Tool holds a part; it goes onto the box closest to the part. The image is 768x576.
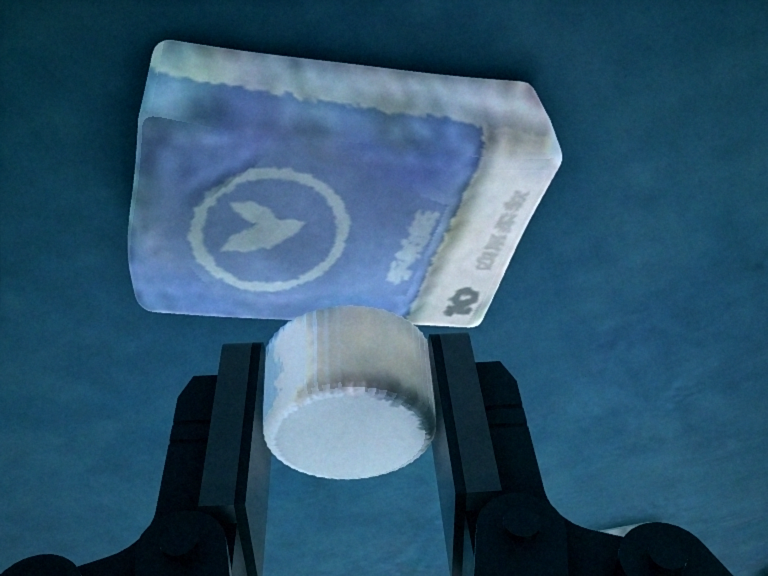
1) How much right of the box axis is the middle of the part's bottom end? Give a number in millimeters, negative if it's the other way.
+0.2
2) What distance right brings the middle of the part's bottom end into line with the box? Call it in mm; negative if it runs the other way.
-0.2
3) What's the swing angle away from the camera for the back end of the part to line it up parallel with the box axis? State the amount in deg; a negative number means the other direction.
+3
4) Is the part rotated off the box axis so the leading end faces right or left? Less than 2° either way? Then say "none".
Right
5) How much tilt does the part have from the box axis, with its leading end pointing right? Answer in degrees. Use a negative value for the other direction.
+3
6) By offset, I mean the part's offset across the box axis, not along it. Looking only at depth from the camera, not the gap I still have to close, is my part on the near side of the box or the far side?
It's on the far side.
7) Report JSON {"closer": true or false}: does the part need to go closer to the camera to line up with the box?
{"closer": true}
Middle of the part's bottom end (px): (347, 358)
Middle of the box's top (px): (334, 243)
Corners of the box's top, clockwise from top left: (135, 119), (565, 163), (477, 333), (127, 315)
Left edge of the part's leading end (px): (264, 363)
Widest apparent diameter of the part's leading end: 166 px
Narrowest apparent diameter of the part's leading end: 101 px
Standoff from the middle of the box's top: 23.3 mm
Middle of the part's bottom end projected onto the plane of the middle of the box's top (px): (337, 260)
